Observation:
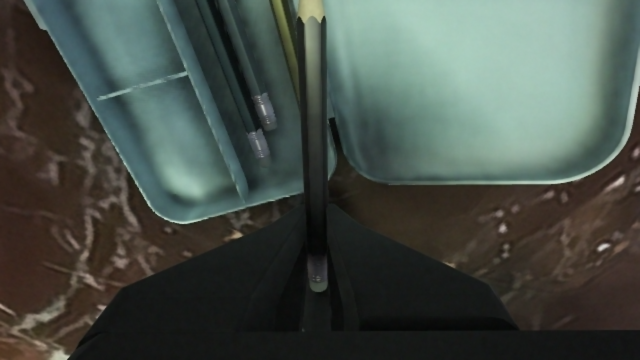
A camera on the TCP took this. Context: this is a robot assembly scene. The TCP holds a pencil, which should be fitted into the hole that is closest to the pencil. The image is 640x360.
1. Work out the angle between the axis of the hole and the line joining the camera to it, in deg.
46.5 deg

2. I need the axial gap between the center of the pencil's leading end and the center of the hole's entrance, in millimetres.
3.1 mm

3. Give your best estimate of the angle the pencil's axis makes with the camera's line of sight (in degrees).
44.7 deg

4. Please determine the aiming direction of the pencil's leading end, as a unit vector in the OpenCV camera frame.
[0.02, 0.89, 0.45]

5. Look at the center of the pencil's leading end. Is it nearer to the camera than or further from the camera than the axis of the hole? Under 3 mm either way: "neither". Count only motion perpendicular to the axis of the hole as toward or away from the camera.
neither

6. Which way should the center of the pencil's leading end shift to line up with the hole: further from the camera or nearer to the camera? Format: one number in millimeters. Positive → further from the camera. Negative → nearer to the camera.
+2.1

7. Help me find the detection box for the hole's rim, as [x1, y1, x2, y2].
[311, 277, 337, 297]

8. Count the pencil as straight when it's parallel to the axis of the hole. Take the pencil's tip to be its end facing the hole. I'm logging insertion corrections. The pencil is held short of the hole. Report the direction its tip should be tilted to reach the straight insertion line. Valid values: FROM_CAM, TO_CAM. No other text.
TO_CAM

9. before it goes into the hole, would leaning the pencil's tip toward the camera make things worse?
no

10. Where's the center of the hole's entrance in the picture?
[324, 286]

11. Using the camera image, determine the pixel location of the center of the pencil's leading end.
[318, 286]

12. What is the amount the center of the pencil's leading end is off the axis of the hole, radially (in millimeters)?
3.1 mm
